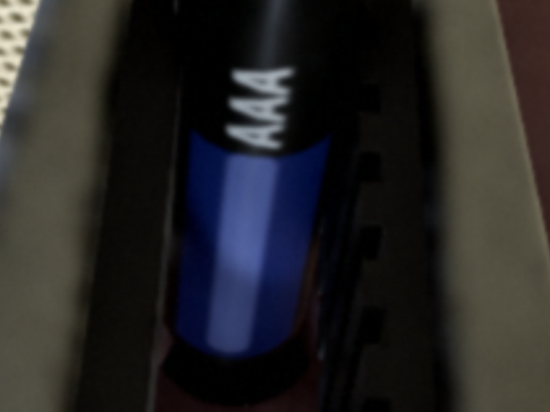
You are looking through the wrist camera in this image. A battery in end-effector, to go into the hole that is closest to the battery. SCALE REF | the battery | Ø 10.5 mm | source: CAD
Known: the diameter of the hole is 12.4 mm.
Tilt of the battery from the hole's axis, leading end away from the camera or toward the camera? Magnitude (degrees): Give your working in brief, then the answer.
If it were straight, the battery would be seen about 25° from end-on
It's seen about 27° from end-on
Its tail end leans 27 - 25 = 2° away from the camera, so its leading end points toward the camera
Answer: Toward, 2°

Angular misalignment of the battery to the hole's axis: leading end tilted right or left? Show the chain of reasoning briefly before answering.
Leading end at (231, 298)
30 mm back along its center line: (265, 48)
If it were straight, that would be at (227, 59)
The difference has a component of 37.4 px right
At about 17.78 px/mm, that's 37.4 / 17.78 = 2.1 mm
Its tail end leans asin(2.1 / 30) = 4° that way, so its leading end points left
Answer: Left

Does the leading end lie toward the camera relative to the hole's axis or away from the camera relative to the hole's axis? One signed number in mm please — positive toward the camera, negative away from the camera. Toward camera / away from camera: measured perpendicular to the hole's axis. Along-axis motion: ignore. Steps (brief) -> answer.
Leading end at (231, 298), hole at (235, 318)
Gap along the axis ≈ 2.9 mm
Pushed straight in, it lands at (231, 317)
Its miss has a component of 1.9 px away from the camera
Scale that way ≈ 13.45 px/mm
Offset = 1.9 / 13.45 = 0.1 mm
Answer: -0.1

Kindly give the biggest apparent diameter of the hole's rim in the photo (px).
173 px

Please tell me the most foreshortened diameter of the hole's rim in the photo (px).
168 px

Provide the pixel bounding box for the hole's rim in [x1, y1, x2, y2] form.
[148, 238, 321, 406]

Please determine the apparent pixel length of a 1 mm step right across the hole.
13.8

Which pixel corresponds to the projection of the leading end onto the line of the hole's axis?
(234, 300)
